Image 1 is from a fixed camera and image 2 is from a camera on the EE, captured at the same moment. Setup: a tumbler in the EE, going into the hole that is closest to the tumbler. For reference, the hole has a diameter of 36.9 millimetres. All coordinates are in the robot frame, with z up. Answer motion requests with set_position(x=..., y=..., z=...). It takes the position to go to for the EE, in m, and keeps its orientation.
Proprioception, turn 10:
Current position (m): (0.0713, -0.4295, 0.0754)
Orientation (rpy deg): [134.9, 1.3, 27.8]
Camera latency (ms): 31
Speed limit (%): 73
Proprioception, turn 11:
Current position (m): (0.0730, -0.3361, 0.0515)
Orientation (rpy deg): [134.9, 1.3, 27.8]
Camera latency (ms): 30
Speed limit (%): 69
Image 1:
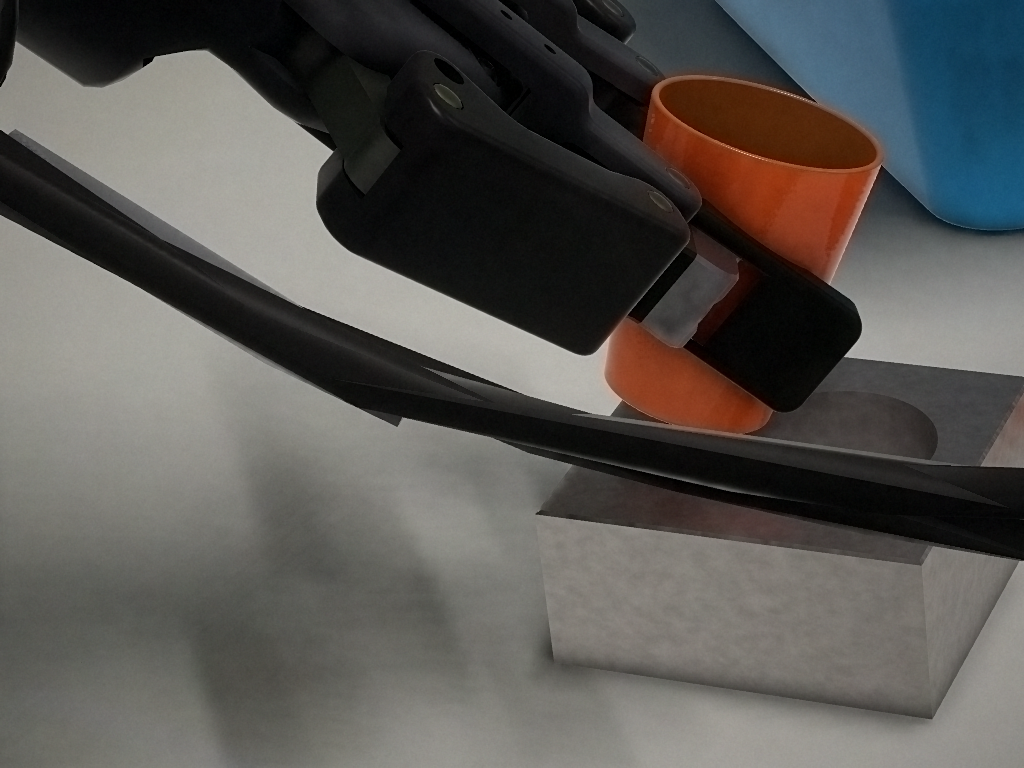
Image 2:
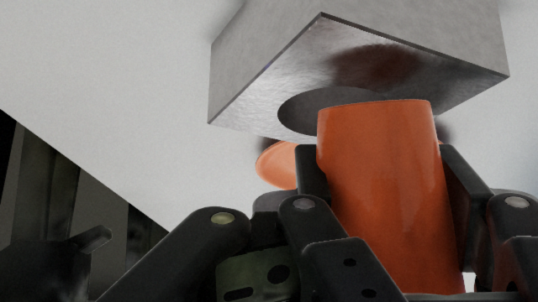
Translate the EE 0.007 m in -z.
set_position(x=0.0730, y=-0.3361, z=0.0445)
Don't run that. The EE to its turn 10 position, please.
set_position(x=0.0713, y=-0.4295, z=0.0754)
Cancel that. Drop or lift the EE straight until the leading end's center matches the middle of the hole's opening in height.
set_position(x=0.0730, y=-0.3361, z=0.0423)
